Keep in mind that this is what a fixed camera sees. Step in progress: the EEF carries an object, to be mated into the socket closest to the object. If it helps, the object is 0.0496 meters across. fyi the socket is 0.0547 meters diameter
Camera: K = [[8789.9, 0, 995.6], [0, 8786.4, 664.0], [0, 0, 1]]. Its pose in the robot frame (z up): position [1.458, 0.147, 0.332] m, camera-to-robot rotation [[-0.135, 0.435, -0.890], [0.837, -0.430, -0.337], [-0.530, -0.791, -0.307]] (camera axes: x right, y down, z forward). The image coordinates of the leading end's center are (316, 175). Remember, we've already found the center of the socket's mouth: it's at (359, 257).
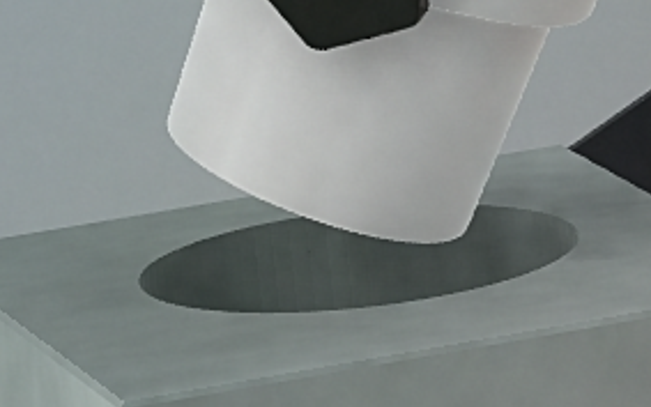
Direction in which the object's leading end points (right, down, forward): [-0.35, 0.89, 0.30]
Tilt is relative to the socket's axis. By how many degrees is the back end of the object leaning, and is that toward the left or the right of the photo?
25°, toward the right.
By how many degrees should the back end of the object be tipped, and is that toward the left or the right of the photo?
25°, toward the left.
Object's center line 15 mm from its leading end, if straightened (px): (303, 56)
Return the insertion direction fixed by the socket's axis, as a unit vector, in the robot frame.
[0.16, -0.43, -0.89]
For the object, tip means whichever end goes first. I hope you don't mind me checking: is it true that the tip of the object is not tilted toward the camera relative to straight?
Yes
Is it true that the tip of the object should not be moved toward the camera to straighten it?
No
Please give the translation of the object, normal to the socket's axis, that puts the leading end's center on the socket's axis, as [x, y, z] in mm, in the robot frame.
[-0.8, 3.5, -1.9]
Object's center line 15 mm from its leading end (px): (357, 65)
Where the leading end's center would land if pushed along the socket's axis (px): (326, 260)
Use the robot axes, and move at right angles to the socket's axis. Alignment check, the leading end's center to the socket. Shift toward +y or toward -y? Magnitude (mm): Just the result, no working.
+y, 4 mm
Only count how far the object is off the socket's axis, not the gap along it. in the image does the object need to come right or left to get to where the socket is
right
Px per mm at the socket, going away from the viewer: 1.8
